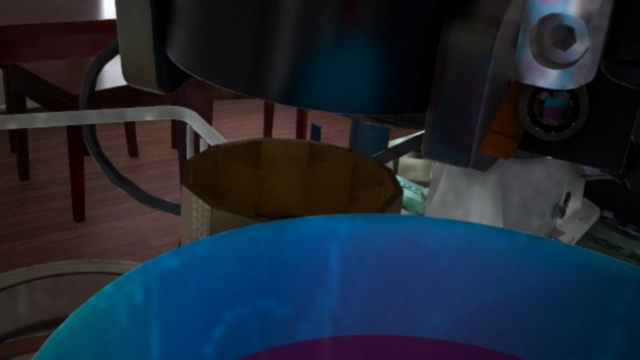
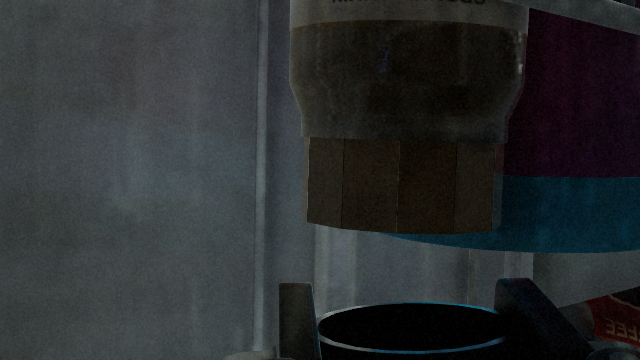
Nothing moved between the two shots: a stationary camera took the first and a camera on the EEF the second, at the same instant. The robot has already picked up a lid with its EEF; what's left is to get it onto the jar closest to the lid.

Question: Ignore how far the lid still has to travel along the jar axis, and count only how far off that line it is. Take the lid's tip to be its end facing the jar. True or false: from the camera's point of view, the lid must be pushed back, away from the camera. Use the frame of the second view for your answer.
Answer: False
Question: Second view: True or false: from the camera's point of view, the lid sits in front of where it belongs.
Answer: False
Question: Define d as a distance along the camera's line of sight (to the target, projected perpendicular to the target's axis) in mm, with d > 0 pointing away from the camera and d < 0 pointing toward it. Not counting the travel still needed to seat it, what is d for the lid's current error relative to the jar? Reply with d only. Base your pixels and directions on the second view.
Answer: 8.5
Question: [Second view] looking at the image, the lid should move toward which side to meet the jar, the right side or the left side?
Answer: the left side
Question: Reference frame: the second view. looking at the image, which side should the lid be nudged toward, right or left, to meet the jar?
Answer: left
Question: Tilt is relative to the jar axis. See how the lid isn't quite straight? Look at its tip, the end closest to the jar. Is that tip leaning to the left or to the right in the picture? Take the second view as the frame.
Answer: Left
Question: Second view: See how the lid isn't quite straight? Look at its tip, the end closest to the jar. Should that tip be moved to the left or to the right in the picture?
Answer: Right
